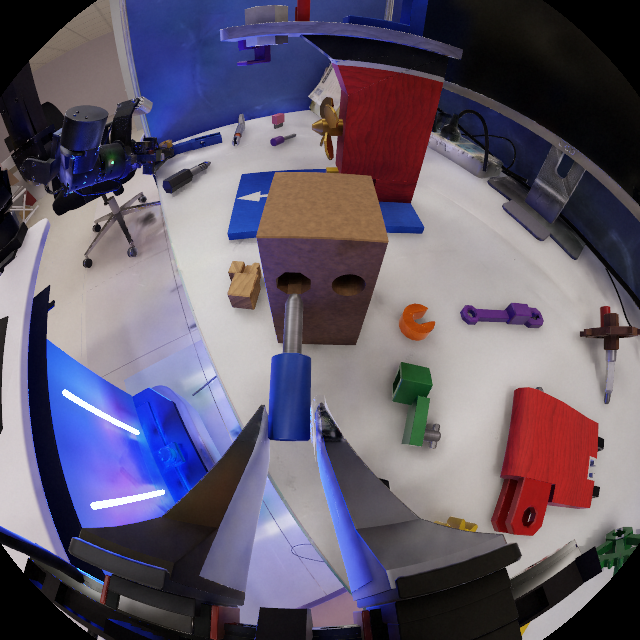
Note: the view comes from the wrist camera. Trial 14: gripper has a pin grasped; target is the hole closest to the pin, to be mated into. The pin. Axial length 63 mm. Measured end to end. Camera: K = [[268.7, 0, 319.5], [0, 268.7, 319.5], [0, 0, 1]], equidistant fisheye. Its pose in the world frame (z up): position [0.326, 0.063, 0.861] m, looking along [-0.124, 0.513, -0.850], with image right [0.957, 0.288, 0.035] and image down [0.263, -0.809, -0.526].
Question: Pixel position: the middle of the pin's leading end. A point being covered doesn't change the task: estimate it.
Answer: (294,295)

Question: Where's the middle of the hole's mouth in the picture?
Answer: (293,283)

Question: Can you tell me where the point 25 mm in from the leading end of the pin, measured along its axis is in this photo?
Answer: (292,348)

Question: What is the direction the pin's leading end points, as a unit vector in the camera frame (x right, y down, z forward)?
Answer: [0.00, -0.91, 0.42]

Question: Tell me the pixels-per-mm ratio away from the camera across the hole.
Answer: 1.3

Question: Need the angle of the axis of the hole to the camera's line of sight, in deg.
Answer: 51°

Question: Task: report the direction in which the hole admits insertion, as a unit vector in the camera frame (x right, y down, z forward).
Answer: [0.01, -0.85, 0.53]

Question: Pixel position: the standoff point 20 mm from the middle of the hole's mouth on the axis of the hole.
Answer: (290,318)

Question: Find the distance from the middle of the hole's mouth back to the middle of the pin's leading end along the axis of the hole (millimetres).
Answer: 11.2 mm

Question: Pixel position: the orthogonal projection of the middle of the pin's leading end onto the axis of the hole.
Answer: (291,302)

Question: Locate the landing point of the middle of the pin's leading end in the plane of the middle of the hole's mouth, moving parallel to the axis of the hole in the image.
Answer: (296,277)

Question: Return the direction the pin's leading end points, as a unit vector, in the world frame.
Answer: [-0.29, 0.95, 0.13]

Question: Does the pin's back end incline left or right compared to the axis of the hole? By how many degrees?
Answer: Right, 1°

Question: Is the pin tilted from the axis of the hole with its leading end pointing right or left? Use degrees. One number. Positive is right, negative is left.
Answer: -1

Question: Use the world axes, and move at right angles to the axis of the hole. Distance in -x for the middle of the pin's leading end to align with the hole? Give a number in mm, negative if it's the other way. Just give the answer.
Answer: 1.6

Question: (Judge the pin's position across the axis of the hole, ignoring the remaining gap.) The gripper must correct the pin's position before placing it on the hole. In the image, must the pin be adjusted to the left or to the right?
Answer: To the left

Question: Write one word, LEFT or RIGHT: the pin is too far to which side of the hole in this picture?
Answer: RIGHT

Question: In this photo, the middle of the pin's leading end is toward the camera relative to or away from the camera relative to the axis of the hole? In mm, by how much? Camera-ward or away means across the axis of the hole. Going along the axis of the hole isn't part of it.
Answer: Toward, 5.2 mm

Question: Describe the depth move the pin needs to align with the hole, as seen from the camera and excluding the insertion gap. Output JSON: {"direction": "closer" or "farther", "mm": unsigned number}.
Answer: {"direction": "farther", "mm": 5.2}

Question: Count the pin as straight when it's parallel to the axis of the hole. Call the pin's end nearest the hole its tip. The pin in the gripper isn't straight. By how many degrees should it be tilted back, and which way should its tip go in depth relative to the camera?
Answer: 7°, tip away from the camera

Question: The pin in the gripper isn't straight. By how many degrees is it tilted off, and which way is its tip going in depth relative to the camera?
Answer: 7°, tip toward the camera

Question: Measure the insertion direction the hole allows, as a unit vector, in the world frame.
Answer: [-0.28, 0.96, 0.00]
